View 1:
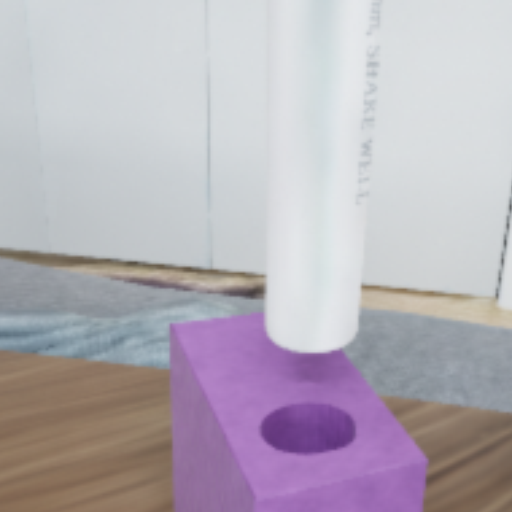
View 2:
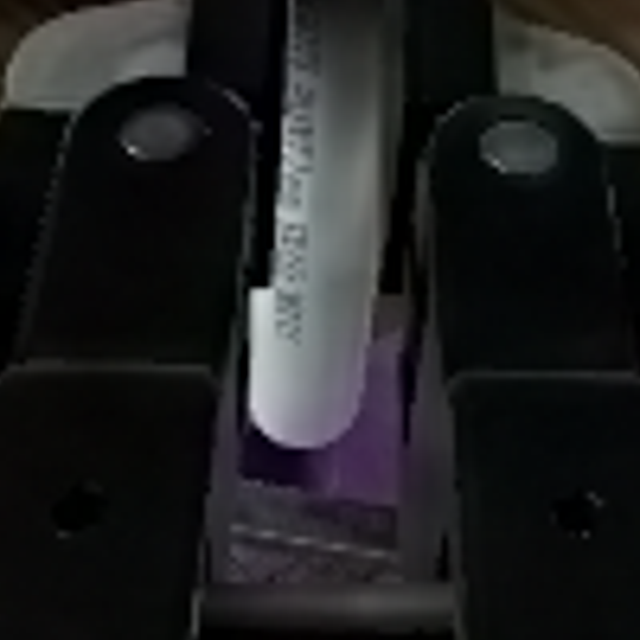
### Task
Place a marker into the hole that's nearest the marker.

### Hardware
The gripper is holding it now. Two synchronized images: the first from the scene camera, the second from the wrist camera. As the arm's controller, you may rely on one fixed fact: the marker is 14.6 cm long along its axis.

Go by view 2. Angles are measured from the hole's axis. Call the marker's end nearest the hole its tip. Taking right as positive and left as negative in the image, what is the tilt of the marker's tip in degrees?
3.1°
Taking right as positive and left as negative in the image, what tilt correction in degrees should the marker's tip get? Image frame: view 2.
-3.1°
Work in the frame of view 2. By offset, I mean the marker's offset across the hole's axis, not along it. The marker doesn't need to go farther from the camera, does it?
No, it doesn't.
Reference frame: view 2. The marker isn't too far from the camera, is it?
Yes, it is.
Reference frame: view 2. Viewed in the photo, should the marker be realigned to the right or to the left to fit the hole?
Left
